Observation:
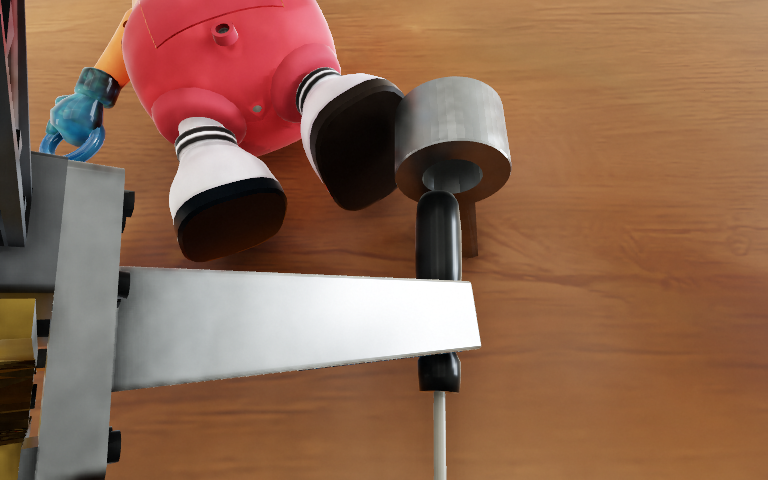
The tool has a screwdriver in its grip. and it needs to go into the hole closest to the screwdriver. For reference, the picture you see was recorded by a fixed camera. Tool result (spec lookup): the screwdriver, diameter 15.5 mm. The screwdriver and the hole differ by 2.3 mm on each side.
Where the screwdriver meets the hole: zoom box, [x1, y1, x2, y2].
[360, 90, 550, 280]
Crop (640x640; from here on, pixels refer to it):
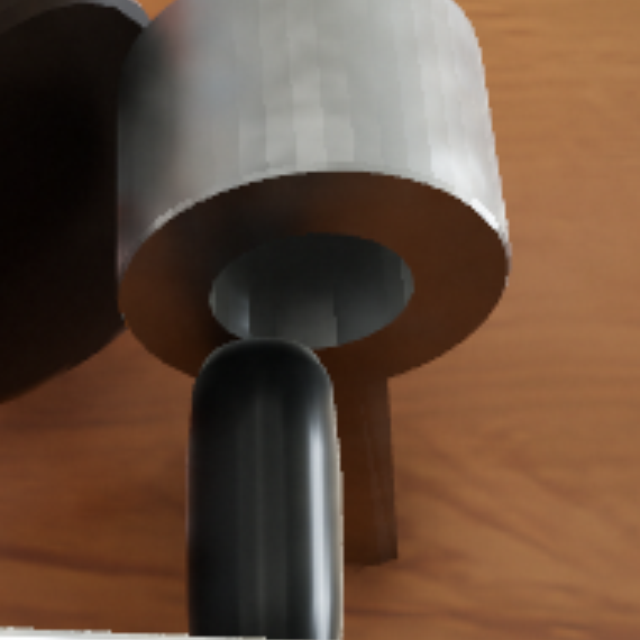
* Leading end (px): (261, 355)
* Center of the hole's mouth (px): (310, 295)
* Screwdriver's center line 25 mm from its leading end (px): (263, 576)
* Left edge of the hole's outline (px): (209, 303)
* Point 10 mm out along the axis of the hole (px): (316, 380)
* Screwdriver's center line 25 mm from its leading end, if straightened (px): (273, 572)
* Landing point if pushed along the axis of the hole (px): (260, 346)
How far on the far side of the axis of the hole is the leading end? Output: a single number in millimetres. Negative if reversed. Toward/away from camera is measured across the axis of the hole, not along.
+8.6
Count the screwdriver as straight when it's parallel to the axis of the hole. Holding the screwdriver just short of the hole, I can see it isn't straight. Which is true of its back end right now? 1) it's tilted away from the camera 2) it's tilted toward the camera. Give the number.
1
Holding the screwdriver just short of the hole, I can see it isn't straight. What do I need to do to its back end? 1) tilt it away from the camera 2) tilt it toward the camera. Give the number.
2
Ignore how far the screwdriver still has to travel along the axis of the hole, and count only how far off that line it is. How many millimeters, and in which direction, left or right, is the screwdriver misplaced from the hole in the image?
5.4 mm, left
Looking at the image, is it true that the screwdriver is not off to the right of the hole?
Yes
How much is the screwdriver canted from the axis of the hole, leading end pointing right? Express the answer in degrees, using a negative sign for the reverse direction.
+2
